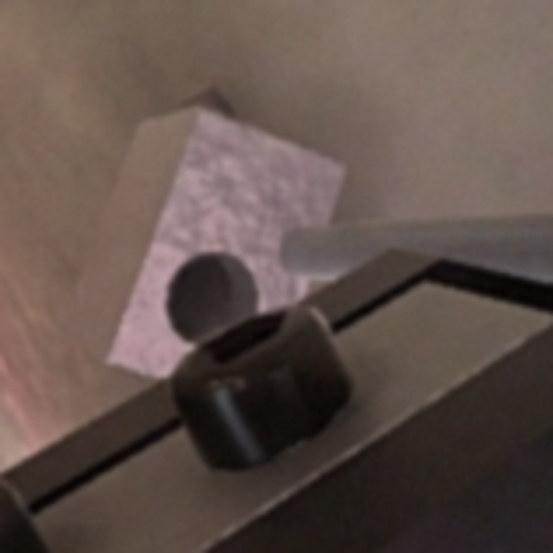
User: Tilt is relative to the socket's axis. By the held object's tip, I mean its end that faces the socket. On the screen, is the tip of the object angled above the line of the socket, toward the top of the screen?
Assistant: No

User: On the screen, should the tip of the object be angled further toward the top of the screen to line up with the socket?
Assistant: Yes

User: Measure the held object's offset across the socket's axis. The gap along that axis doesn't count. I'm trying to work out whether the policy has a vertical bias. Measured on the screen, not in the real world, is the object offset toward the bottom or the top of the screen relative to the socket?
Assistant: Top

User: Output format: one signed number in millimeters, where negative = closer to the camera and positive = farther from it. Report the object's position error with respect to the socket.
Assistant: 3.8

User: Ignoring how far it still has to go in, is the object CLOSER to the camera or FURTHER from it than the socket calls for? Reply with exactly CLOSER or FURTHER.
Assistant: FURTHER

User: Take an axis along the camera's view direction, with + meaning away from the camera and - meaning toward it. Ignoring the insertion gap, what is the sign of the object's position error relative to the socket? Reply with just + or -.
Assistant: +

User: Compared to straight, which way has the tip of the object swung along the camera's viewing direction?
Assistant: Toward the camera
